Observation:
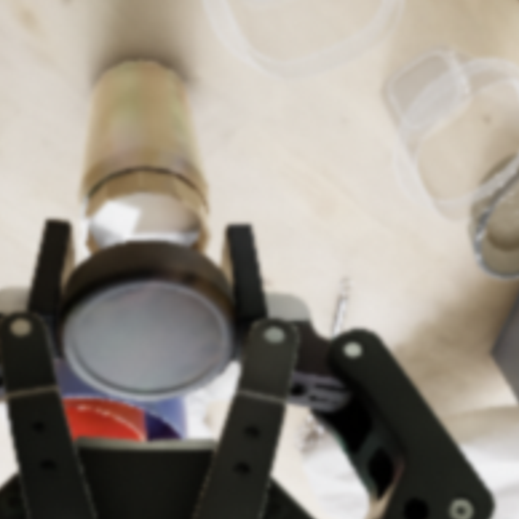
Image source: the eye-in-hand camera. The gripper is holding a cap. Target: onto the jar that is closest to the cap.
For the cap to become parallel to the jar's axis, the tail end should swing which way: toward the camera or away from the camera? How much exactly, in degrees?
Away, 8°

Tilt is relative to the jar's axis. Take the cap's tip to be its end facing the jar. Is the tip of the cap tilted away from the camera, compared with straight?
Yes

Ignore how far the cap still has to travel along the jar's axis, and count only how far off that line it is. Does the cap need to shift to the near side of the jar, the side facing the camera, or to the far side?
far

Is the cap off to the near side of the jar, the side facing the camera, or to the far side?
near

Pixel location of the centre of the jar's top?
x=145, y=242

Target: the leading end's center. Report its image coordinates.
x=147, y=308

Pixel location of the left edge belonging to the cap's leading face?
x=60, y=309

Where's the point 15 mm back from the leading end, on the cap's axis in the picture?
x=149, y=343

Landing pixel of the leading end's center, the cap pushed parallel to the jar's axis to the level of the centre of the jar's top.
x=145, y=235
